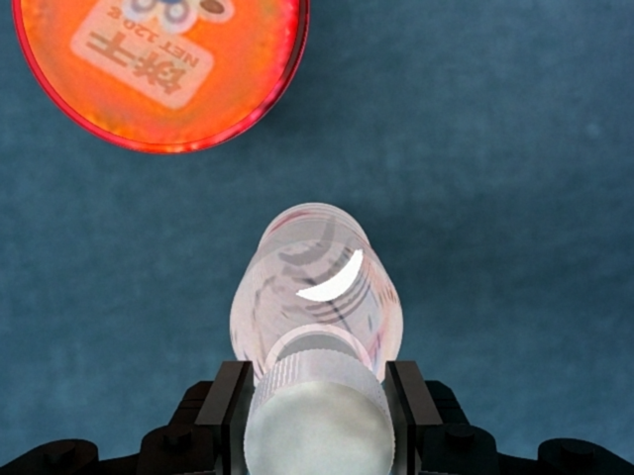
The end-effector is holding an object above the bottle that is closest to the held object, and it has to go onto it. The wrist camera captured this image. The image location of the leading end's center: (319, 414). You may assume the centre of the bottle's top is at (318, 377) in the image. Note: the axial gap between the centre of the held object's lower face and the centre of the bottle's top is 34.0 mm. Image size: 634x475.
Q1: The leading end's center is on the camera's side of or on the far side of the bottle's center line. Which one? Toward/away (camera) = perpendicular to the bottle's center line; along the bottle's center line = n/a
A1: Camera's side

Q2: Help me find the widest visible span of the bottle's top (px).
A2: 111 px

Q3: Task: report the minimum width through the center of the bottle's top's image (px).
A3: 104 px

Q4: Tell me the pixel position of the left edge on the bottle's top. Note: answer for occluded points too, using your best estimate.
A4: (262, 379)

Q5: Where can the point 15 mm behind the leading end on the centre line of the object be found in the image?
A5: (319, 444)

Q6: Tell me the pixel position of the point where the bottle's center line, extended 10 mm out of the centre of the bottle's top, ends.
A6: (318, 390)

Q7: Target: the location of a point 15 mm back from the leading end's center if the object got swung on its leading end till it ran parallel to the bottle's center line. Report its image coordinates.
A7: (320, 443)

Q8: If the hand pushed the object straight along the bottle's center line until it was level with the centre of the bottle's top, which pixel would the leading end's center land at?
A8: (317, 363)
